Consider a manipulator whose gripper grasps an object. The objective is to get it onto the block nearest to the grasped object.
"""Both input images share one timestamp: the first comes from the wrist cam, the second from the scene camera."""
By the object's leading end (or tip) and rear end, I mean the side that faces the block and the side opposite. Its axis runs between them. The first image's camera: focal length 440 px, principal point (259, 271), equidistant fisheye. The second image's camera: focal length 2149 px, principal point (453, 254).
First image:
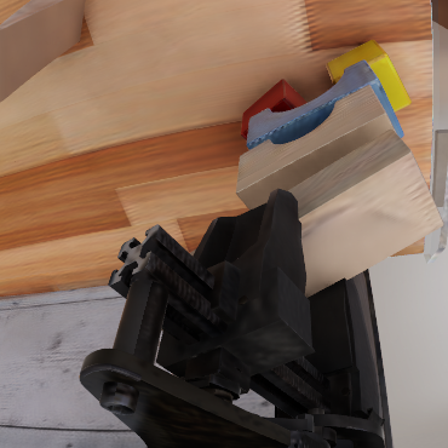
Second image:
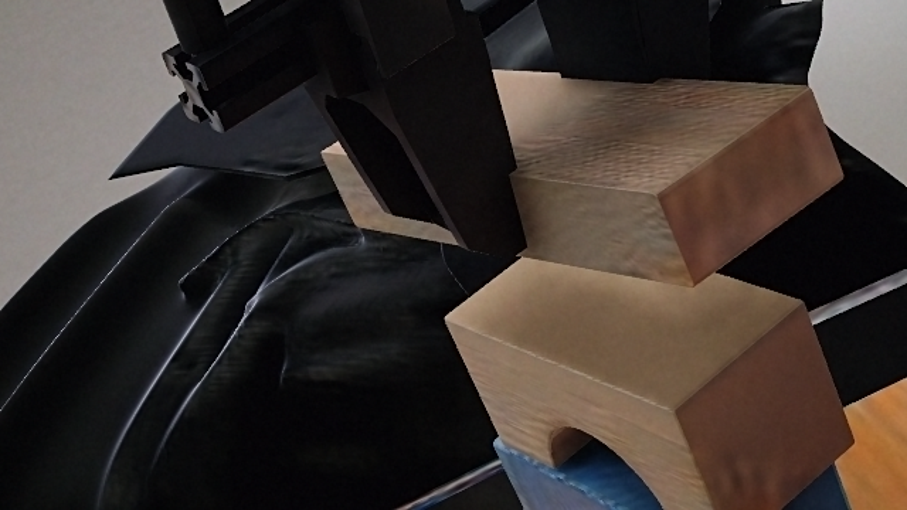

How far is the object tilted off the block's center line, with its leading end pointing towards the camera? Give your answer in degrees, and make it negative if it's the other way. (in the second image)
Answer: 8

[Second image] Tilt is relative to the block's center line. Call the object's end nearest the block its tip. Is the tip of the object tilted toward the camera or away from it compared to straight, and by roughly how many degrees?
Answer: Toward the camera, 8°

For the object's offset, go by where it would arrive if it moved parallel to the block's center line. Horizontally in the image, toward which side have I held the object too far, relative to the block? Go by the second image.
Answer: The right.

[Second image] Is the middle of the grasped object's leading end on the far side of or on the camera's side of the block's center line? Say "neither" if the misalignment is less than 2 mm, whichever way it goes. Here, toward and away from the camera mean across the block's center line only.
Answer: Camera's side

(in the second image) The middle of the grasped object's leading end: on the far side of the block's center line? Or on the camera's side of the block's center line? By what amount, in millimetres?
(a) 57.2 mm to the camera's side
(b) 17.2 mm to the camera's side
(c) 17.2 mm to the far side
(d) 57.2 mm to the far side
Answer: b

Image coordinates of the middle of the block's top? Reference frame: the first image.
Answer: (327, 184)

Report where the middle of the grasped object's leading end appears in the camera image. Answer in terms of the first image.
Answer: (282, 240)

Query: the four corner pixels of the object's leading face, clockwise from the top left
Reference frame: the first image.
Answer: (142, 283), (391, 127), (425, 197), (198, 326)

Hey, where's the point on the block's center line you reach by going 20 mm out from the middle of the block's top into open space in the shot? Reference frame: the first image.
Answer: (334, 217)

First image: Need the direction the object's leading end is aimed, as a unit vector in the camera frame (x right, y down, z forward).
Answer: [-0.13, -0.67, 0.73]

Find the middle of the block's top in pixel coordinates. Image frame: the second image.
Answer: (613, 308)

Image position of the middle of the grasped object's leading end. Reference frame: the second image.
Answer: (577, 206)

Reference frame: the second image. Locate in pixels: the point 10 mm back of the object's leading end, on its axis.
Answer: (552, 147)

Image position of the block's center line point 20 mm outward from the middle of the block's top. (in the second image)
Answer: (572, 209)

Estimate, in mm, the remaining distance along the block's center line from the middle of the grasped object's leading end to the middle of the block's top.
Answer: 29.4 mm

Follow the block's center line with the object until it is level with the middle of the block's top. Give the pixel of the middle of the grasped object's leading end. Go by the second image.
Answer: (640, 358)

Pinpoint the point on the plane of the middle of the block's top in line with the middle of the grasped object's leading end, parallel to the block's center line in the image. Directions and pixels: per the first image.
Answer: (280, 188)
